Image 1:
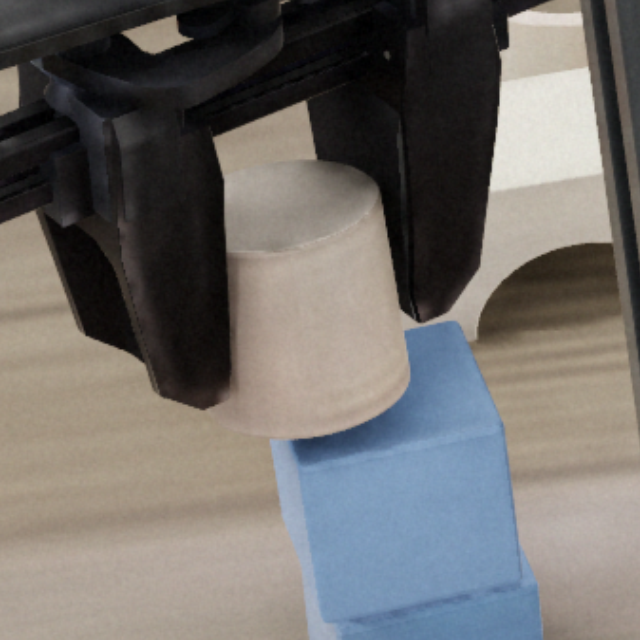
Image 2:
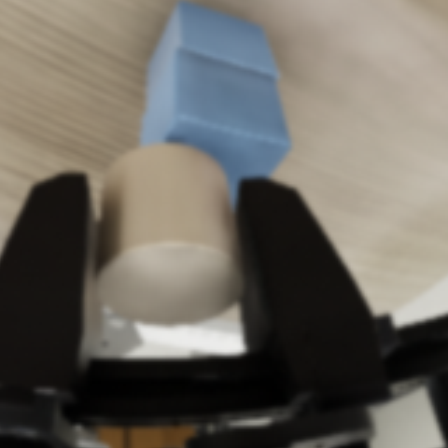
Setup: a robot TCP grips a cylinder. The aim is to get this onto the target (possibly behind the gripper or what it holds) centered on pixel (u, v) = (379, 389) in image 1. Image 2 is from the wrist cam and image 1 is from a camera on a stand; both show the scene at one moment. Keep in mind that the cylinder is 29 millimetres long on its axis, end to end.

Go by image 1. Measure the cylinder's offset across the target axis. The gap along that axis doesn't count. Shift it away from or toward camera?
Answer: Away
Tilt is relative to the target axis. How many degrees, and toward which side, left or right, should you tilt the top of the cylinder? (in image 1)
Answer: 3 degrees, right
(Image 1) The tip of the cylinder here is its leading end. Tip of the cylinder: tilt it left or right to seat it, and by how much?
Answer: Left by 3°
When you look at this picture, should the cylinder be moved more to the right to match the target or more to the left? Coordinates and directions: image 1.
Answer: right
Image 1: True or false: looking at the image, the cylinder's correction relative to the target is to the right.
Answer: True
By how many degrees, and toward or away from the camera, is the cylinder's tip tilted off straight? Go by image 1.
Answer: 8 degrees, toward the camera.
